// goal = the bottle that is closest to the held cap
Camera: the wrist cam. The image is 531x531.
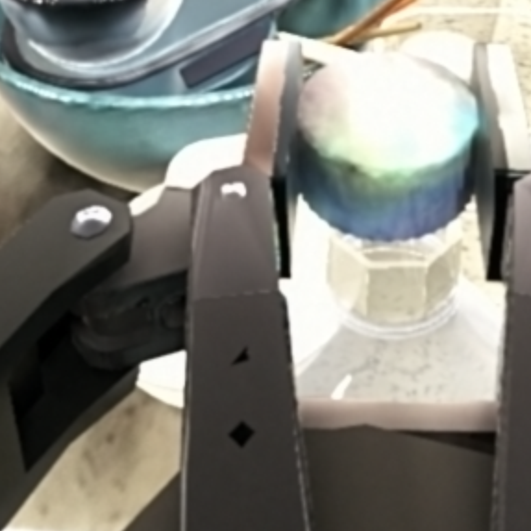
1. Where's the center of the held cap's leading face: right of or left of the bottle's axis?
Left
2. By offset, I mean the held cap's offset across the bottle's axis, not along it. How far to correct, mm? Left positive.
-2 mm
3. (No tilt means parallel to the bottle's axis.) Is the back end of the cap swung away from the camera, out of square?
No
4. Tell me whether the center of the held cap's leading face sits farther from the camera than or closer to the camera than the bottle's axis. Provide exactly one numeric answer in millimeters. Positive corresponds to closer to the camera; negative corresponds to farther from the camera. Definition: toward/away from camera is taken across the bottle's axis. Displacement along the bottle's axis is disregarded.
9
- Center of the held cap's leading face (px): [385, 170]
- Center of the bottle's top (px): [393, 216]
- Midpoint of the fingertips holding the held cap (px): [386, 82]
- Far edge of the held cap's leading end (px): [389, 109]
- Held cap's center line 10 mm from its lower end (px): [387, 127]
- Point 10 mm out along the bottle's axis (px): [395, 175]
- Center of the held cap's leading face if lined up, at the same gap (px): [397, 139]
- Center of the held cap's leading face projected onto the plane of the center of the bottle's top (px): [382, 250]
